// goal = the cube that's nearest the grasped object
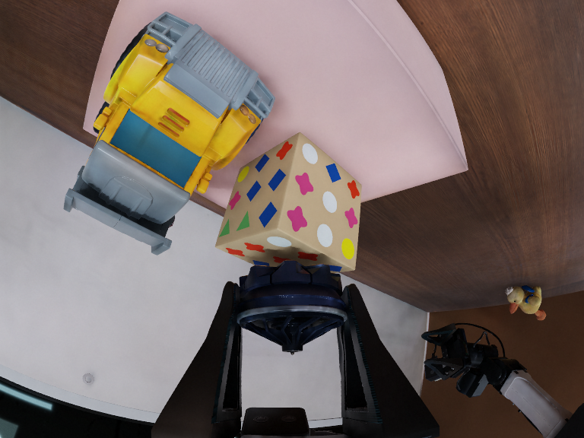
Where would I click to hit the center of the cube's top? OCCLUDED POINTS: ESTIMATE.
(282, 260)
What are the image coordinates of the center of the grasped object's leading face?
(289, 277)
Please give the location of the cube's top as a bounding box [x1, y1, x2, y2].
[213, 230, 355, 279]
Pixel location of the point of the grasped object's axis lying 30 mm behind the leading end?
(291, 337)
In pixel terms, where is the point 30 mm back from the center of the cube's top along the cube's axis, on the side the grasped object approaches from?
(271, 316)
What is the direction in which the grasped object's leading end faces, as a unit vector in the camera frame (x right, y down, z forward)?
[-0.02, -0.85, 0.52]
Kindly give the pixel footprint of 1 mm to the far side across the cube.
0.6
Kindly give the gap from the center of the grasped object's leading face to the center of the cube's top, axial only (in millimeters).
10 mm
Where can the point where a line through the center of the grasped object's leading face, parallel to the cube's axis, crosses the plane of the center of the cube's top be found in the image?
(293, 258)
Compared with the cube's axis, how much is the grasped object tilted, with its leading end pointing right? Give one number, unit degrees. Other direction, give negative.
-11
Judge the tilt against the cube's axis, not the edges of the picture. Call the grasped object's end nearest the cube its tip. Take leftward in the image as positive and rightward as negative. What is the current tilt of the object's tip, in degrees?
11°
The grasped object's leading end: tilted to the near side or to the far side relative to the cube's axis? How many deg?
far side, 6 degrees
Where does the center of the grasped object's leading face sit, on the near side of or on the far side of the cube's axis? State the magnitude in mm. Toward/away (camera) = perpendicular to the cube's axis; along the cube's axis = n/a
near side, 8 mm
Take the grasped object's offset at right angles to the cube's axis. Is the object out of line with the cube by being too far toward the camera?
Yes
